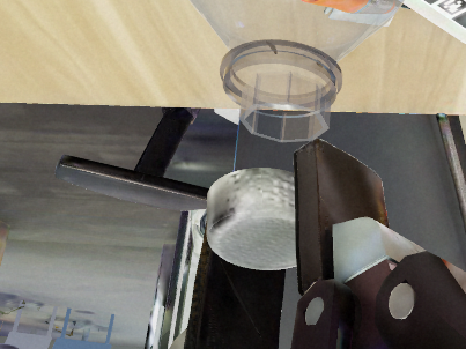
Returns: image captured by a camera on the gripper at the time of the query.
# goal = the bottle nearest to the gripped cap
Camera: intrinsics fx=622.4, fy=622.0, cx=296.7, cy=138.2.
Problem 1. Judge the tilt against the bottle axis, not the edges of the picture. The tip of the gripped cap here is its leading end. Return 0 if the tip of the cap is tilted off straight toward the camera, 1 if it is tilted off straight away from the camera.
1
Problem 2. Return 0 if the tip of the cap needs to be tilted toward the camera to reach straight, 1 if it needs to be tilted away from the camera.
0
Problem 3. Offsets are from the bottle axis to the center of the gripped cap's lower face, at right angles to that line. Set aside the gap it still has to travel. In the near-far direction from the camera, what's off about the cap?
It's too far from the camera.
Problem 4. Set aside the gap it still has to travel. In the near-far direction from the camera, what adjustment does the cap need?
Move it nearer the camera.
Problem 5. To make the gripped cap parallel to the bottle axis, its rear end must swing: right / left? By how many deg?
4° left
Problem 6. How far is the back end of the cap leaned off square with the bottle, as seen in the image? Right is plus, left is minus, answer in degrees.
4°
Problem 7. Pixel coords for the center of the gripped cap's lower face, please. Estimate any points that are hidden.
(264, 201)
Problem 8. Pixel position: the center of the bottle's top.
(284, 123)
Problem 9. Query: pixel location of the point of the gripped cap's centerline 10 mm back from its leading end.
(263, 238)
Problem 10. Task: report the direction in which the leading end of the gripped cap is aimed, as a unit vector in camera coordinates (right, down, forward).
[-0.01, -0.77, 0.64]
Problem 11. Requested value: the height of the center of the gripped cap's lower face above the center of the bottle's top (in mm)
17.9
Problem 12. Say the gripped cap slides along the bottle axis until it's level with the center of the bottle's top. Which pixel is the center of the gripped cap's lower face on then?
(272, 132)
